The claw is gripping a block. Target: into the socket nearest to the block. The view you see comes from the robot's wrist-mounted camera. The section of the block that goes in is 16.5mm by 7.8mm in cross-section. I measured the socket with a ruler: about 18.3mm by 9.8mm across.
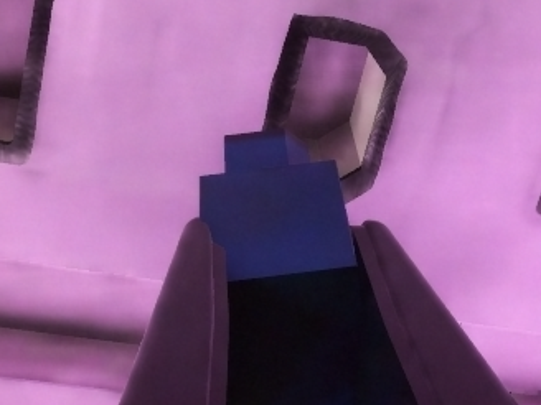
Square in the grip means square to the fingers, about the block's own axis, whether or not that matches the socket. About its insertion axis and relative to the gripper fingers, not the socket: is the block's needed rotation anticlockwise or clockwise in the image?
clockwise

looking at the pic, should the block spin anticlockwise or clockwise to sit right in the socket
clockwise

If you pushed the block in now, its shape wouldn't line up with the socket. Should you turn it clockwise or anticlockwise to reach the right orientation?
Turn it clockwise.

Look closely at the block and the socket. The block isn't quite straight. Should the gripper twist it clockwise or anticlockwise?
clockwise

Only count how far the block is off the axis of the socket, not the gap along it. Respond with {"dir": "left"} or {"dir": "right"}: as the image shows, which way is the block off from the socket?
{"dir": "left"}
